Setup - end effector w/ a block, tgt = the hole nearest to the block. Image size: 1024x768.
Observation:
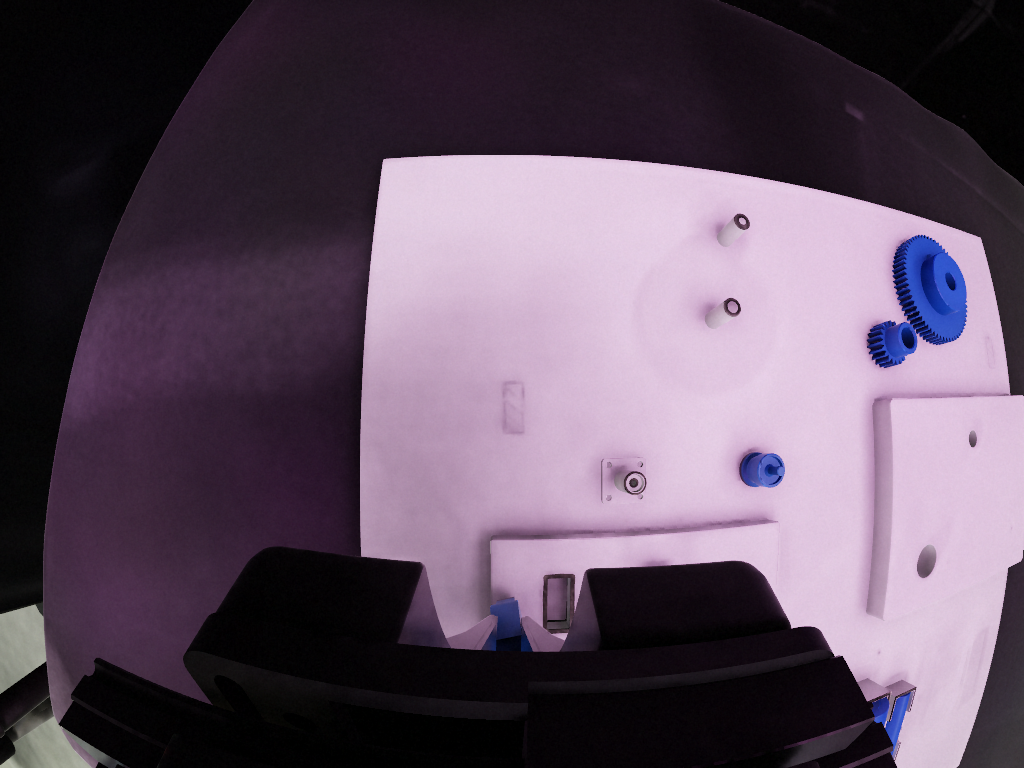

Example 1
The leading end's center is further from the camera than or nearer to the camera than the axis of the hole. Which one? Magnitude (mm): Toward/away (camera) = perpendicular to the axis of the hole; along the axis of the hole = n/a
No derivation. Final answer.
further, 2 mm

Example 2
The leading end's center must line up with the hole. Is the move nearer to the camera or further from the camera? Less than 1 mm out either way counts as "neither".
nearer

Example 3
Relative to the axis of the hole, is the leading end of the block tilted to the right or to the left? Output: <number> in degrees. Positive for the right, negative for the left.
1

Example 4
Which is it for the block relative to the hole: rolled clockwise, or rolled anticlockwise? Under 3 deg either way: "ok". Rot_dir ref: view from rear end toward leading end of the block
anticlockwise

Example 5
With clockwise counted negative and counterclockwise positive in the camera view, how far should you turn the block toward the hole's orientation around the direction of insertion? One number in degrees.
-14°

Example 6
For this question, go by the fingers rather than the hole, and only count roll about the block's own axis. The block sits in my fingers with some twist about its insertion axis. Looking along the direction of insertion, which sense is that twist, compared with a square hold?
Counterclockwise

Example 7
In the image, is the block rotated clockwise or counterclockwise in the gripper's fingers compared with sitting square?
counterclockwise

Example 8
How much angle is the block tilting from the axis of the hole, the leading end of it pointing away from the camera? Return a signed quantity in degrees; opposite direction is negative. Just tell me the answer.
0
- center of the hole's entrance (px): [558, 604]
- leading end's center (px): [511, 621]
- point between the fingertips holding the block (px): [508, 625]
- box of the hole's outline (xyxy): [546, 577, 570, 630]
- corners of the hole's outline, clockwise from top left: [547, 578], [570, 577], [569, 629], [546, 630]
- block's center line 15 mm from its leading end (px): [511, 637]
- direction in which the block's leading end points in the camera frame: [0.00, 0.14, 0.99]
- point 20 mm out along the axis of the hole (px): [565, 622]
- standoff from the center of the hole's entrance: 4 mm
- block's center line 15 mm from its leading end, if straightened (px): [512, 636]
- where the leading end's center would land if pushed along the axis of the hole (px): [511, 617]
